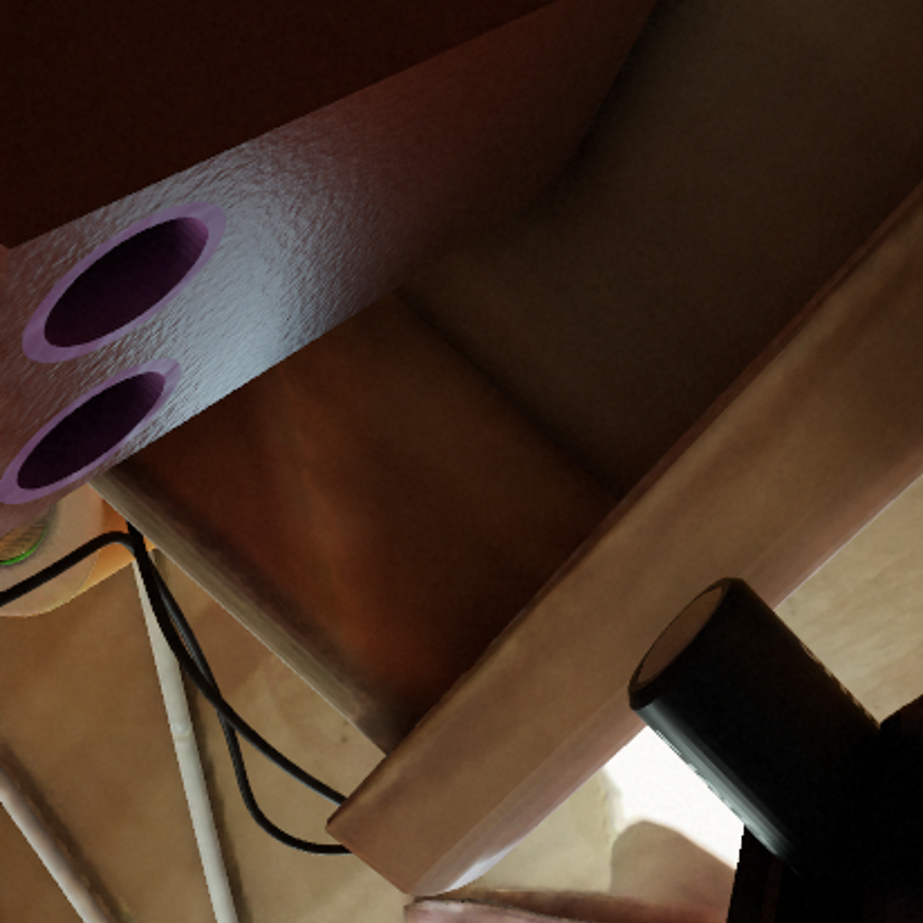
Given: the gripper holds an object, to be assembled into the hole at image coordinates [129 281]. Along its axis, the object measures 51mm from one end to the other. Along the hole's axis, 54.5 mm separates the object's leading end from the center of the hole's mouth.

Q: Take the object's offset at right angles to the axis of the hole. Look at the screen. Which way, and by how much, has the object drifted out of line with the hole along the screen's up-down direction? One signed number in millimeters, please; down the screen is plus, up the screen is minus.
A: -9 mm
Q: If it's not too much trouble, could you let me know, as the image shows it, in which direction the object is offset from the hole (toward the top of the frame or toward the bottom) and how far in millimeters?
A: Toward the top of the frame, 9 mm
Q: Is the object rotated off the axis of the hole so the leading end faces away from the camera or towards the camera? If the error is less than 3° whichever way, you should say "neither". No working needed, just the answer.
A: towards
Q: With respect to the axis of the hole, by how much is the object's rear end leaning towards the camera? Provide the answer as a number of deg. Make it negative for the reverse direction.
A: -11
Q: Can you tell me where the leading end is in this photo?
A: (677, 631)
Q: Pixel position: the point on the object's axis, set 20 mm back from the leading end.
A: (839, 789)
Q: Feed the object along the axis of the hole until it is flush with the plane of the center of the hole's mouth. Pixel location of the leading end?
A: (205, 209)
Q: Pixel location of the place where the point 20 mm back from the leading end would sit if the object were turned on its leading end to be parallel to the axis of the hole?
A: (854, 790)
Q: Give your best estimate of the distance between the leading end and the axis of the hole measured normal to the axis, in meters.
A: 0.009 m
